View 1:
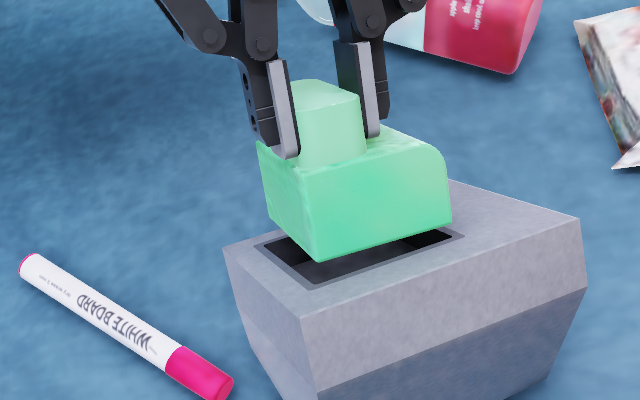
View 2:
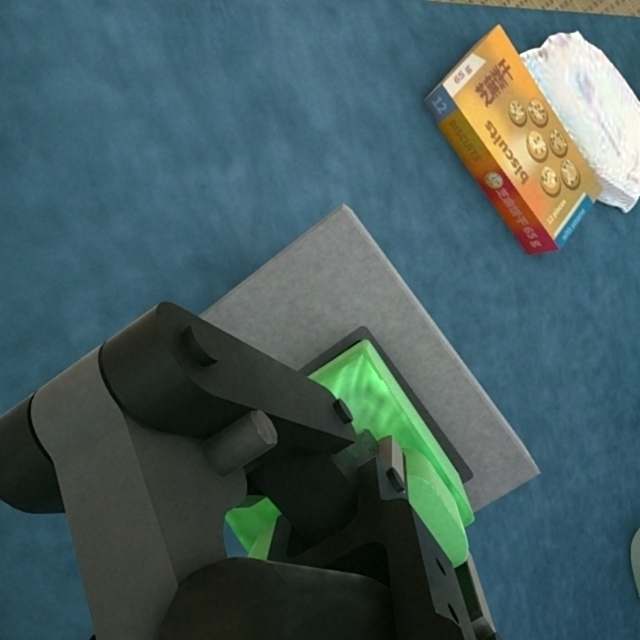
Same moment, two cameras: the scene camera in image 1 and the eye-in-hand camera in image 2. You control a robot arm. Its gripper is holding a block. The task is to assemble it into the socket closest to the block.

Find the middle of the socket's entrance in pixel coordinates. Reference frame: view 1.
[352, 241]

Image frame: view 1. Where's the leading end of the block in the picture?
[355, 221]

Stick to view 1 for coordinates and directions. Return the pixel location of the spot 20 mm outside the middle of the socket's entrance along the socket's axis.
[343, 198]

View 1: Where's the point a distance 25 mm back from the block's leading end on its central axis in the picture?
[347, 166]

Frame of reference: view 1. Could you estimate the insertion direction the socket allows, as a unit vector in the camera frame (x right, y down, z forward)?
[0.21, 0.94, 0.27]

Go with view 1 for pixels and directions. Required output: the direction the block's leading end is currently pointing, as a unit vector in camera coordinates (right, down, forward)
[0.15, 0.93, 0.32]

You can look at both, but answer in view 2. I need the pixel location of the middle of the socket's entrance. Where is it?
[338, 453]

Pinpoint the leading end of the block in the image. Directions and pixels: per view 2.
[339, 453]

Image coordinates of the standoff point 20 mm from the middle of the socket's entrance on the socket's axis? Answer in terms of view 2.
[330, 474]

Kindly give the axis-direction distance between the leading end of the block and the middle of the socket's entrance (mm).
9.5

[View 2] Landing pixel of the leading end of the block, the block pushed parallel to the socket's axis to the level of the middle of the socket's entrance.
[342, 443]

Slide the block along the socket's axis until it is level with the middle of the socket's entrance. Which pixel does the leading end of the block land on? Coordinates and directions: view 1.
[360, 241]

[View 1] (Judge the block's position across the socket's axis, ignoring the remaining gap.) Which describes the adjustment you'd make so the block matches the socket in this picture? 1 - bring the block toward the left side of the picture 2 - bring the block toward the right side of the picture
1

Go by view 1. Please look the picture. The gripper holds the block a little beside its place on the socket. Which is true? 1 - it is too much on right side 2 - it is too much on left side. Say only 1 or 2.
1

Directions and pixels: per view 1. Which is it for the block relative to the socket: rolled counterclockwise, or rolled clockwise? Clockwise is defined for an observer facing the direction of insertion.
clockwise

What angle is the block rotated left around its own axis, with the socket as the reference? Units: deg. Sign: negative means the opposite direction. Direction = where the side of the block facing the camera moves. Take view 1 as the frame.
2

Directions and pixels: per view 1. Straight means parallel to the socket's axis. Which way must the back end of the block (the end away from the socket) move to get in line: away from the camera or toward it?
Away from the camera

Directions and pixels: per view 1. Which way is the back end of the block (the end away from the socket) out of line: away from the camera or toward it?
Toward it

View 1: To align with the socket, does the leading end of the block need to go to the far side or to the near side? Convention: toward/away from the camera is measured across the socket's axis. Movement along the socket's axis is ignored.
far side

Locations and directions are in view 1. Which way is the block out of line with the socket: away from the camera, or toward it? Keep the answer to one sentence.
It is out of line toward the camera.

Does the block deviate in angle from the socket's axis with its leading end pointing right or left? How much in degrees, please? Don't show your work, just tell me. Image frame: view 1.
3 degrees left

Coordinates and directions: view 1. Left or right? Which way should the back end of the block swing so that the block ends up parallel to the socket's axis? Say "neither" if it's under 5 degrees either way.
neither
